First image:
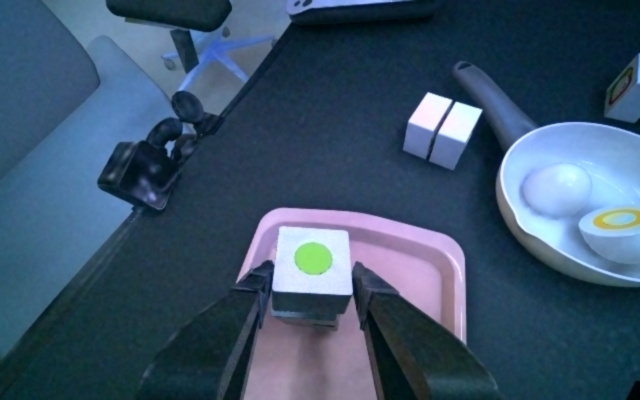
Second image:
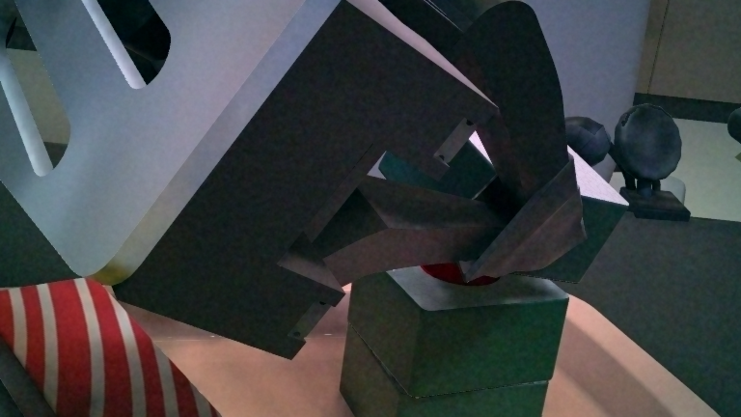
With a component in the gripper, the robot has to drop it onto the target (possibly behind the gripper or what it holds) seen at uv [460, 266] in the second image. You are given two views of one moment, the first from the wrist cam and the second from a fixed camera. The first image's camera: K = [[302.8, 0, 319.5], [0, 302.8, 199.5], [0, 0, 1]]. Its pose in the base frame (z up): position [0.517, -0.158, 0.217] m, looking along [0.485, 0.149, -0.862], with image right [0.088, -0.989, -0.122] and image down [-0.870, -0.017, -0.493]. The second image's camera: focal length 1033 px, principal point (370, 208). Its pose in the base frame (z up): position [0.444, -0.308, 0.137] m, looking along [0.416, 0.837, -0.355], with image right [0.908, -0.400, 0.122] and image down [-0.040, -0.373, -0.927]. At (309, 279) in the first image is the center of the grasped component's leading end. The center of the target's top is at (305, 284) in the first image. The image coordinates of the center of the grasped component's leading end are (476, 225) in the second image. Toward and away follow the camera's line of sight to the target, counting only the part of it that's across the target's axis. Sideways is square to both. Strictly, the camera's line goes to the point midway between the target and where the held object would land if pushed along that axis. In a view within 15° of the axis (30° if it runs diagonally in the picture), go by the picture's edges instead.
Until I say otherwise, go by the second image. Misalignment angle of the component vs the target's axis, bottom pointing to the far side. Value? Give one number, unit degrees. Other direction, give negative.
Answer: 1.7
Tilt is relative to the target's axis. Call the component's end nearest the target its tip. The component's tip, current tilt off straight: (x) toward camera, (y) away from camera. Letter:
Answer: y
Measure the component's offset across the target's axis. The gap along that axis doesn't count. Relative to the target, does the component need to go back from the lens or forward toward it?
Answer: Back from the lens, 4 mm.
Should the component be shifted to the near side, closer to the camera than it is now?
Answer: No
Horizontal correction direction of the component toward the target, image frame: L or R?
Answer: L
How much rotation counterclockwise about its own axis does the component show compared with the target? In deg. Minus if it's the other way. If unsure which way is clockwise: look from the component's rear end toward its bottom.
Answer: 5.0
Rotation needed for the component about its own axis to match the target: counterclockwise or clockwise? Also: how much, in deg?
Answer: 5.0 degrees clockwise
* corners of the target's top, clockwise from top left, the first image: (279, 252), (340, 254), (336, 321), (268, 316)
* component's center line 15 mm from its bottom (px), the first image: (312, 264)
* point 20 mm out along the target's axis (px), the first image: (299, 274)
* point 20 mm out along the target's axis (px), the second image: (474, 183)
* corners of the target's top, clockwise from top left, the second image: (353, 237), (489, 230), (574, 296), (424, 310)
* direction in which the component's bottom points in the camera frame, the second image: [-0.43, 0.81, 0.39]
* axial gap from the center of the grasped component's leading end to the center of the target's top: 12 mm
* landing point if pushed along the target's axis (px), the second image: (468, 274)
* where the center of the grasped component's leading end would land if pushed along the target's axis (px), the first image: (313, 285)
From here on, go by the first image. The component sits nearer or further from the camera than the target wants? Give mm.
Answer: Nearer, 3 mm.
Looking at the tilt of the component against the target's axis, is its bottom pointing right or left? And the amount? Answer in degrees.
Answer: 18.4 degrees left
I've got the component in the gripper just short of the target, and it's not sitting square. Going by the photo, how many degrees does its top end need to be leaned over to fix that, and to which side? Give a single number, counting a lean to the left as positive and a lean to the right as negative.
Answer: 18.4°
